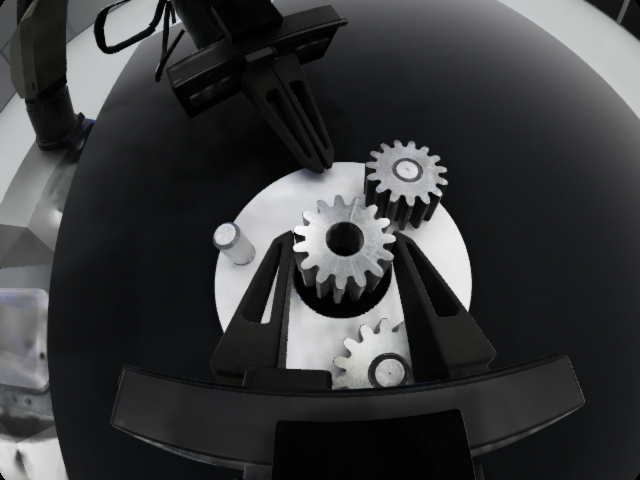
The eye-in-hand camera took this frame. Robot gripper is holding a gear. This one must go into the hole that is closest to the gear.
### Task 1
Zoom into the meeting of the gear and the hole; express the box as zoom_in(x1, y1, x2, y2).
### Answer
zoom_in(250, 180, 440, 370)
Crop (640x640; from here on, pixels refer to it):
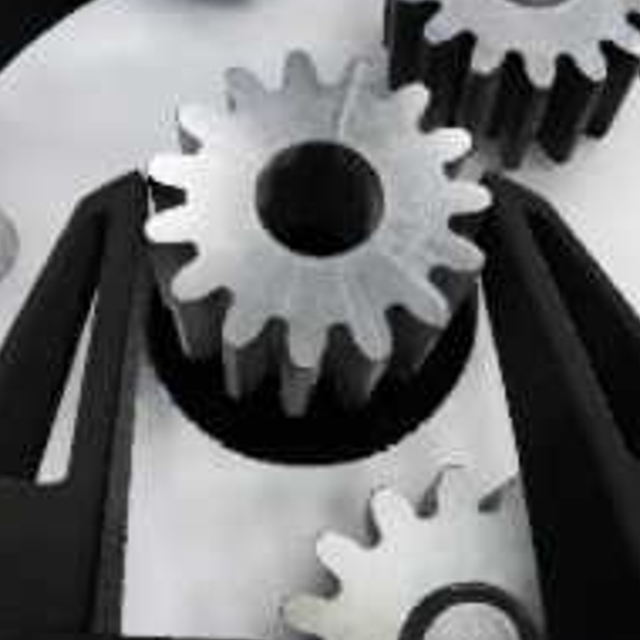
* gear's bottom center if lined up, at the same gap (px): [307, 289]
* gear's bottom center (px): [307, 273]
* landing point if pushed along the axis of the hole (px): [308, 281]

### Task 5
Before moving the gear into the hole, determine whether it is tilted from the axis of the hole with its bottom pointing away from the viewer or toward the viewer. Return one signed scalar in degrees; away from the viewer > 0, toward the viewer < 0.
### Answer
0

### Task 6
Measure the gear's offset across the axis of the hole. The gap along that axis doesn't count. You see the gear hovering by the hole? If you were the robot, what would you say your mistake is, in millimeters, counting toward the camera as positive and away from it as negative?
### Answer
-2.5 mm

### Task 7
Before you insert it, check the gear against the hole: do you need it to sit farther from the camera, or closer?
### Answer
Closer
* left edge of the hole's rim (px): [140, 312]
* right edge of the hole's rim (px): [476, 280]
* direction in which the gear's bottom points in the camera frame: [0.02, 0.42, 0.91]
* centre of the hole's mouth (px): [308, 297]
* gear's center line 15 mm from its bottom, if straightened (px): [303, 233]
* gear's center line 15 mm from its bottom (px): [313, 233]

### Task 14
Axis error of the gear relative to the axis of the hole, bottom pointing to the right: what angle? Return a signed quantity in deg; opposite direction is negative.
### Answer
-5
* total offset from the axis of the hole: 2.5 mm
